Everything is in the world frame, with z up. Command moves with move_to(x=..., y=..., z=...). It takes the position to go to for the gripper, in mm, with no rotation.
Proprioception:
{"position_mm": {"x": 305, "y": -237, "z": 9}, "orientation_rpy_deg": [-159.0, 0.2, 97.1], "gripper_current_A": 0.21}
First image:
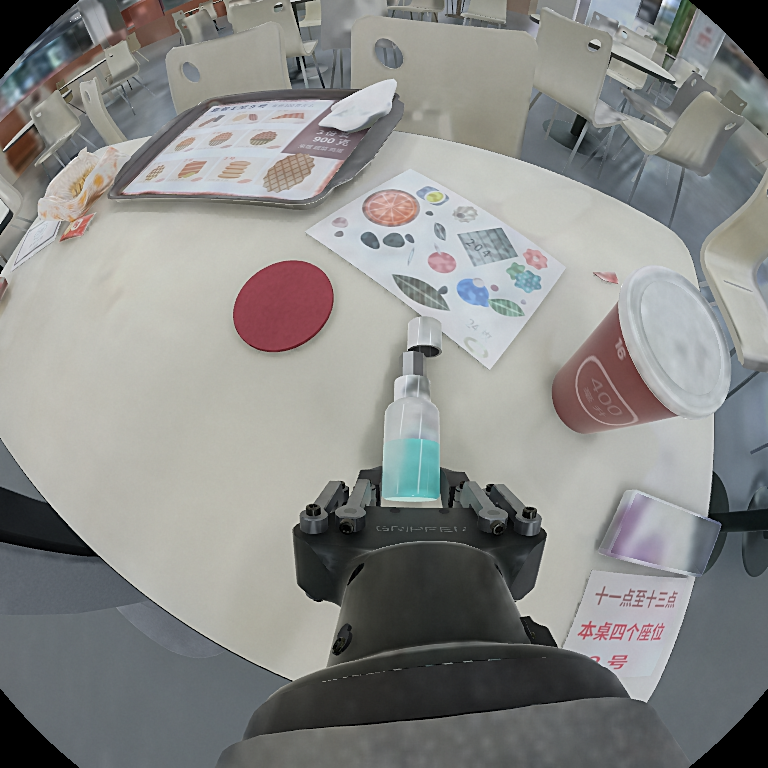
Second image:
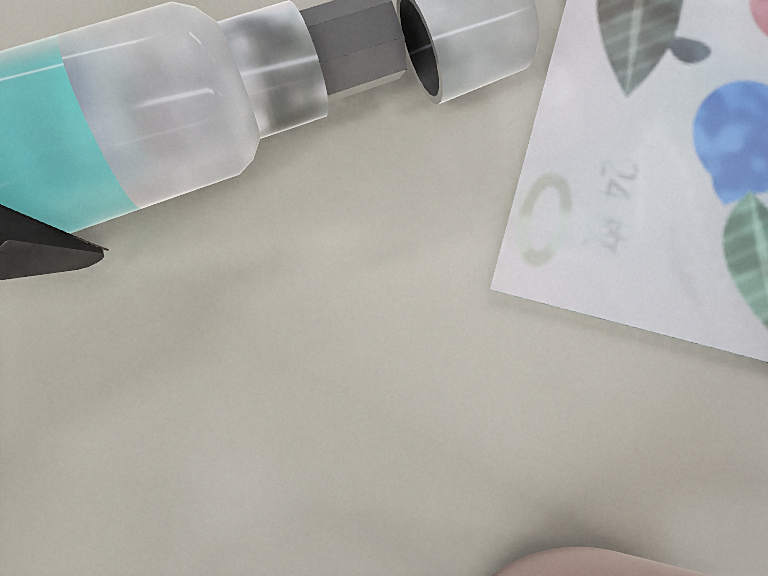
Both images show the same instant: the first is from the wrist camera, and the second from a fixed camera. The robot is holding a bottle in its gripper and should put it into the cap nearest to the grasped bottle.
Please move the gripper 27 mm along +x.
move_to(x=332, y=-237, z=9)
